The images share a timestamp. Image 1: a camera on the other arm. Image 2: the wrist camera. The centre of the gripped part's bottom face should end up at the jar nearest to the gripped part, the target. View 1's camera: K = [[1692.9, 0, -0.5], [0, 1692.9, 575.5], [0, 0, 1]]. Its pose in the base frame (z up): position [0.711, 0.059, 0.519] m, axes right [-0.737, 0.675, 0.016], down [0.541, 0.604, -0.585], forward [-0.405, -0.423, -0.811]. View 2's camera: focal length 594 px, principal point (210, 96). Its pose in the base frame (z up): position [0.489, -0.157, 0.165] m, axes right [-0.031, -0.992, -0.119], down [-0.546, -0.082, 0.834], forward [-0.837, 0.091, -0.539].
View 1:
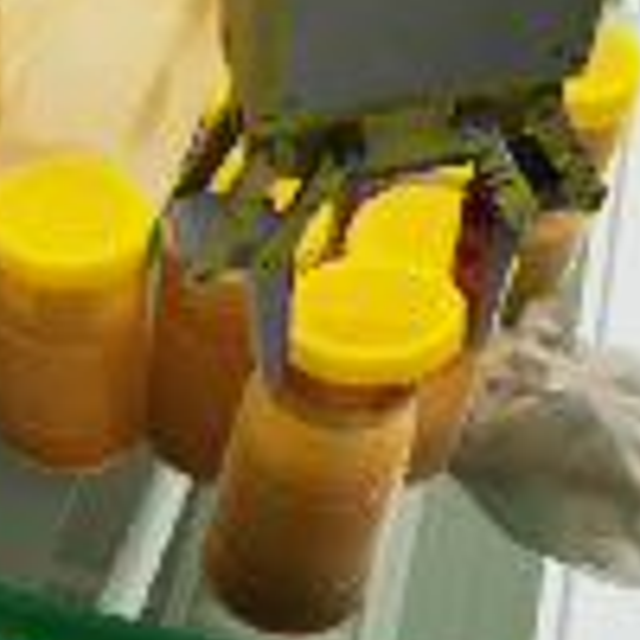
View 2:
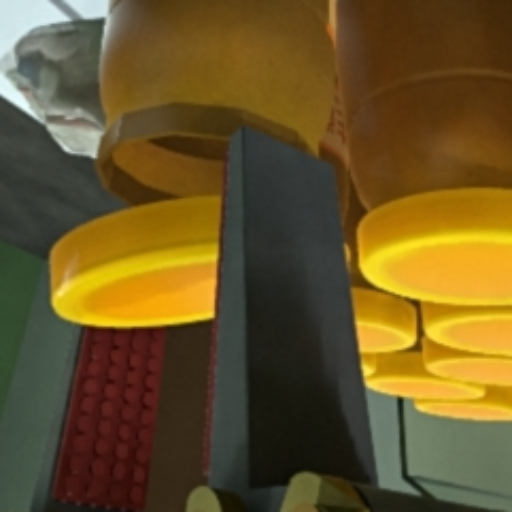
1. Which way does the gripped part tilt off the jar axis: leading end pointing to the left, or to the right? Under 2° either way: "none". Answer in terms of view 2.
Left
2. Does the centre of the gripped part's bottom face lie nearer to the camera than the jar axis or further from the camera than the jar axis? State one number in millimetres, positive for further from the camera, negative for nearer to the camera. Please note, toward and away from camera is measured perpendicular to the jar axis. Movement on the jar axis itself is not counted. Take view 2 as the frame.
6
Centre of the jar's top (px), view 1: (342, 360)
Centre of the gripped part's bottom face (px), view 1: (369, 331)
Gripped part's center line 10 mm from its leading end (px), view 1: (370, 305)
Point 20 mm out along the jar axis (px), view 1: (353, 317)
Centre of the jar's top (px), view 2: (206, 188)
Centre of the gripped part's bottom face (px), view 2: (182, 247)
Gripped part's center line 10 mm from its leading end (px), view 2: (188, 291)
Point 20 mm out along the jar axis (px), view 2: (194, 273)
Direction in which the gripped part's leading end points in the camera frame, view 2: [-0.14, -0.84, 0.52]
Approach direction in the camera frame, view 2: [0.12, -0.83, 0.54]
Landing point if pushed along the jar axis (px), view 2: (190, 196)
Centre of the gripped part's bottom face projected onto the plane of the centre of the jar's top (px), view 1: (362, 358)
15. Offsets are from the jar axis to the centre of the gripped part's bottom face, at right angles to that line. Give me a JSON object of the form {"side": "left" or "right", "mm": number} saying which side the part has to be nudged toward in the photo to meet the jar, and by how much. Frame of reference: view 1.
{"side": "left", "mm": 6}
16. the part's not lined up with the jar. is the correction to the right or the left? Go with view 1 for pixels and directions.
to the left
